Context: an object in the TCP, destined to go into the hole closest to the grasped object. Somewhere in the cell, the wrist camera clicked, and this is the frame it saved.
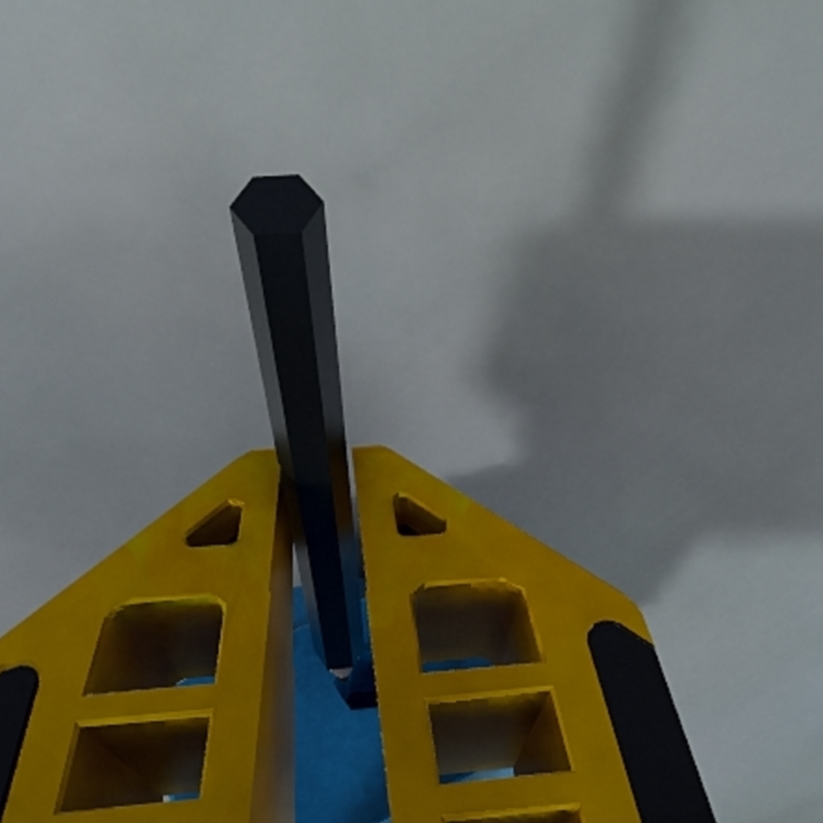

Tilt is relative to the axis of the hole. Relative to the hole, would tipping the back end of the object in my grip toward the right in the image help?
Yes
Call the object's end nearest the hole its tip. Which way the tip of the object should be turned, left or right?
It should be turned to the left.
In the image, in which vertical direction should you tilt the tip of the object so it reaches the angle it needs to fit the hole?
Up
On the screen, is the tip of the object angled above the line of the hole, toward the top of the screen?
No
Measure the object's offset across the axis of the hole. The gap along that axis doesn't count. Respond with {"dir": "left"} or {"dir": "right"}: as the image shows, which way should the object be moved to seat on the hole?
{"dir": "right"}
